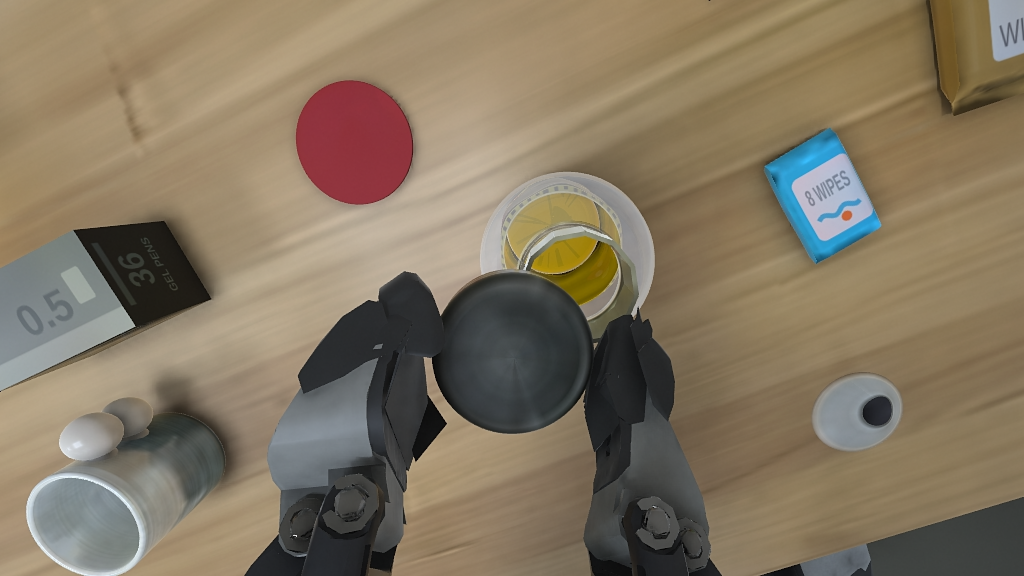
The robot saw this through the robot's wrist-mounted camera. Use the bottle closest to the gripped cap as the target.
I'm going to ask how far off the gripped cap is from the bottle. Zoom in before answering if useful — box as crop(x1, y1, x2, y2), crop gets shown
crop(260, 150, 680, 570)
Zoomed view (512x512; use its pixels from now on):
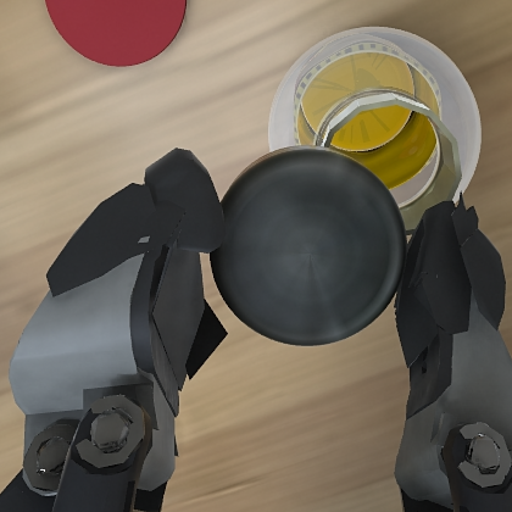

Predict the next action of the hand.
Tilt the gripped cap's tail end 6.3° left and 7.6° farther from the camera, pivoting on its leading end. Shift the gripped cap 21 mm right and 11 mm closer to the camera. Then slide it straight on.
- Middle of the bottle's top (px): (389, 171)
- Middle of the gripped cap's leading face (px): (305, 233)
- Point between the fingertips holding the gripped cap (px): (312, 201)
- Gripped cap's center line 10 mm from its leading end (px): (307, 242)
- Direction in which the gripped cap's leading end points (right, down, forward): [-0.05, -0.09, 1.00]
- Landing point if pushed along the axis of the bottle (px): (307, 218)
